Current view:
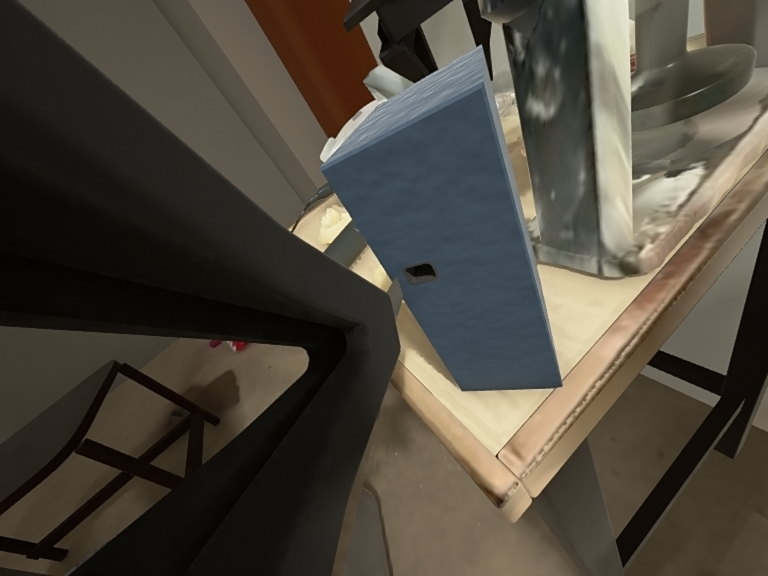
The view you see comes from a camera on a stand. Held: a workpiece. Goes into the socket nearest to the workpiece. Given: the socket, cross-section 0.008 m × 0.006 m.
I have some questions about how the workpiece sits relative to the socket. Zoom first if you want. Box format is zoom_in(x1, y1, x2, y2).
zoom_in(340, 210, 460, 330)
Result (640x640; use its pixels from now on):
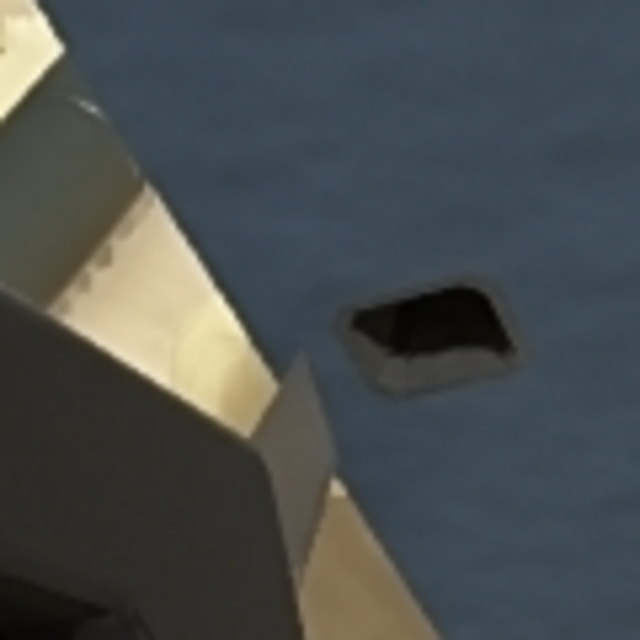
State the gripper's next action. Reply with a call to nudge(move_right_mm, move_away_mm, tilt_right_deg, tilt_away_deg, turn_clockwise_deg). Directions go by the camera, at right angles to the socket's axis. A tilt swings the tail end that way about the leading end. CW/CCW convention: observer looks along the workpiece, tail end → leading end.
nudge(6.2, -1.9, 0, -7, 0)
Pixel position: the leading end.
[308, 349]
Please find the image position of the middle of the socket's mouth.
[430, 340]
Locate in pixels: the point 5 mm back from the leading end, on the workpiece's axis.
[289, 420]
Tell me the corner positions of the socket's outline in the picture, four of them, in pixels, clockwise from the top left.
[339, 316], [479, 279], [522, 364], [386, 395]
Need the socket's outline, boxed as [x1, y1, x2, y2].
[339, 279, 522, 395]
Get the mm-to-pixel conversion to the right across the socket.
19.0
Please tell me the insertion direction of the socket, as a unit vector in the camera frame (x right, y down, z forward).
[0.22, -0.69, 0.69]
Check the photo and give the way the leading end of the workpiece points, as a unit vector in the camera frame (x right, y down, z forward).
[0.23, -0.76, 0.60]
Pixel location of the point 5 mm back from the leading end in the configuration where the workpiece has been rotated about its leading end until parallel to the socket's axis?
[289, 413]
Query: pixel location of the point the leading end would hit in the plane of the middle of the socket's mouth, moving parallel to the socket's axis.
[311, 338]
